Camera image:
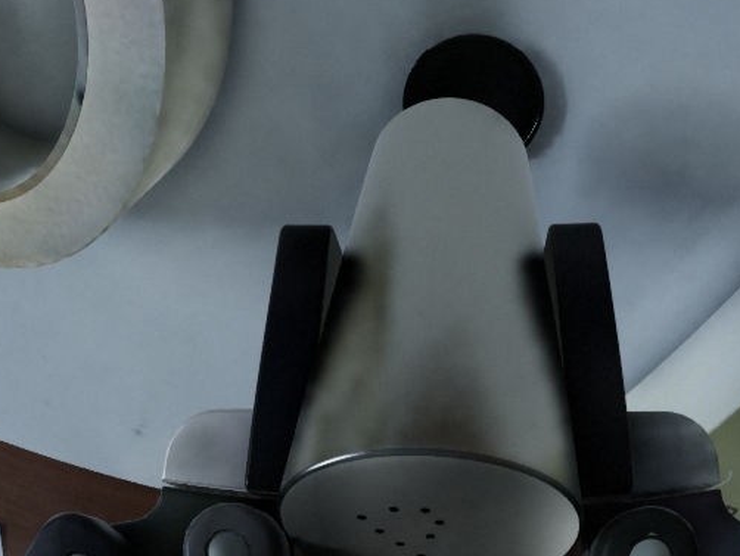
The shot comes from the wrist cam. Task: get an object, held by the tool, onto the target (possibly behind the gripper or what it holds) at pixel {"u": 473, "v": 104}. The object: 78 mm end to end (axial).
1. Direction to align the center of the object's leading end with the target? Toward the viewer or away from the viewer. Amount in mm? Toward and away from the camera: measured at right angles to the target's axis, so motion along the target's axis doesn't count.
7.2 mm toward
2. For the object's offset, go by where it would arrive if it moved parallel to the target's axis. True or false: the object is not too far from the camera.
False
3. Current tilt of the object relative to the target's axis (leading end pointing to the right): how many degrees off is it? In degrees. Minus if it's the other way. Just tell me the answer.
1
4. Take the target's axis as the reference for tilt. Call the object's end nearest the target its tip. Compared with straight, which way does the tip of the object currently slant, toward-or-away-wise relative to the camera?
Toward the camera
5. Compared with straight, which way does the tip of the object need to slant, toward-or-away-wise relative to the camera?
Away from the camera
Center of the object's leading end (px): (449, 171)
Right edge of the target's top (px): (545, 103)
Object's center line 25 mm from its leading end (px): (445, 244)
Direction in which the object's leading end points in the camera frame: [0.06, -0.46, 0.89]
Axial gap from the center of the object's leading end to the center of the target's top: 22.5 mm
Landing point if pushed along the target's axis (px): (450, 134)
